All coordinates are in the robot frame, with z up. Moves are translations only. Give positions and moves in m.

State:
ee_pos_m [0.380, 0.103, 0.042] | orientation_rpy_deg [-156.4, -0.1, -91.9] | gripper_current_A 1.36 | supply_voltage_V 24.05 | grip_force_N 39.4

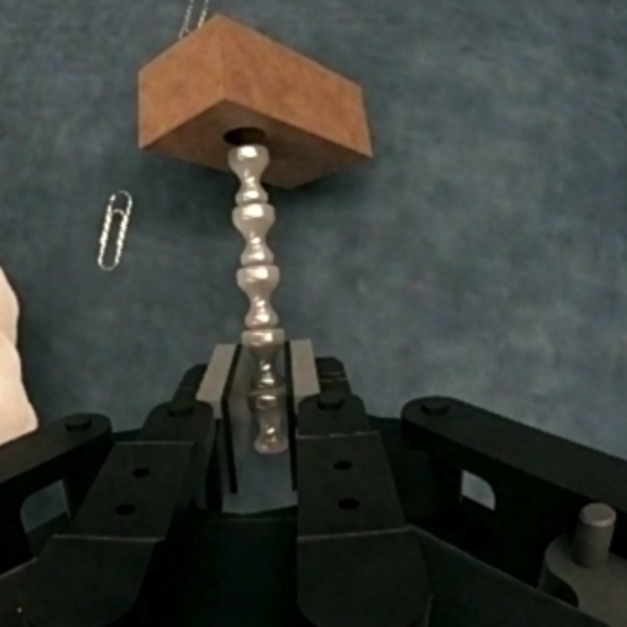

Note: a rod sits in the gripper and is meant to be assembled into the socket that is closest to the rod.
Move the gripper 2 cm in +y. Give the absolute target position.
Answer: [0.380, 0.123, 0.042]
